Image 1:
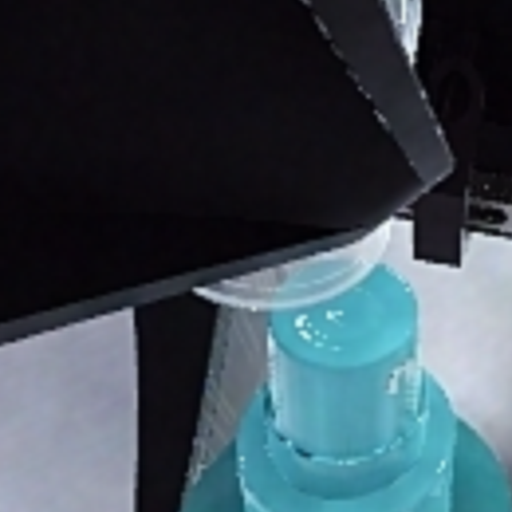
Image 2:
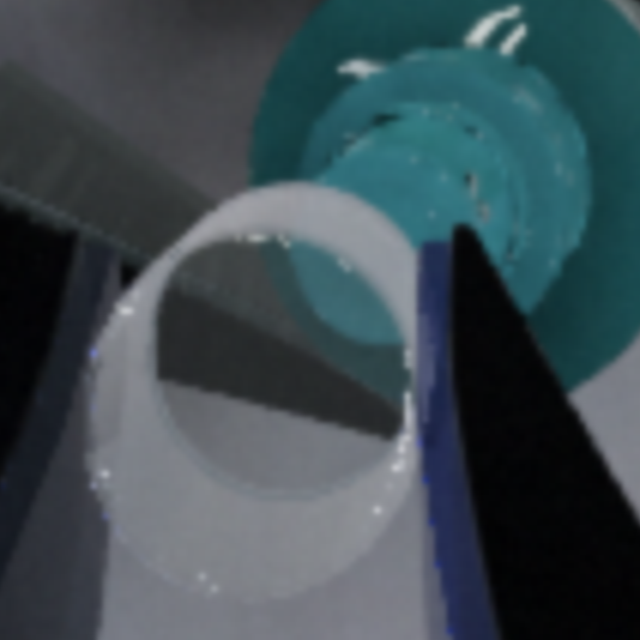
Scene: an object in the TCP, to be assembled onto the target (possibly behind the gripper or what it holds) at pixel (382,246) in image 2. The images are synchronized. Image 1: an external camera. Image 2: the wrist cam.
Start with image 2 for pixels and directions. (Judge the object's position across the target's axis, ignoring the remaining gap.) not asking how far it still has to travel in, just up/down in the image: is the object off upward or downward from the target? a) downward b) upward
a
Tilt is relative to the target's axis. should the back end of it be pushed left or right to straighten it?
left
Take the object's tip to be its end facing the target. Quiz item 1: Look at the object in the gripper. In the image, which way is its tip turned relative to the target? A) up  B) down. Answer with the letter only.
B
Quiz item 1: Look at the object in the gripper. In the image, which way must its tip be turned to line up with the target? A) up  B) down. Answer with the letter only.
A
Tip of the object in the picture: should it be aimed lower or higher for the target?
higher
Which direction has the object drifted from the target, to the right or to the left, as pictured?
It has drifted to the left.
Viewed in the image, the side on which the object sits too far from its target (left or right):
Left
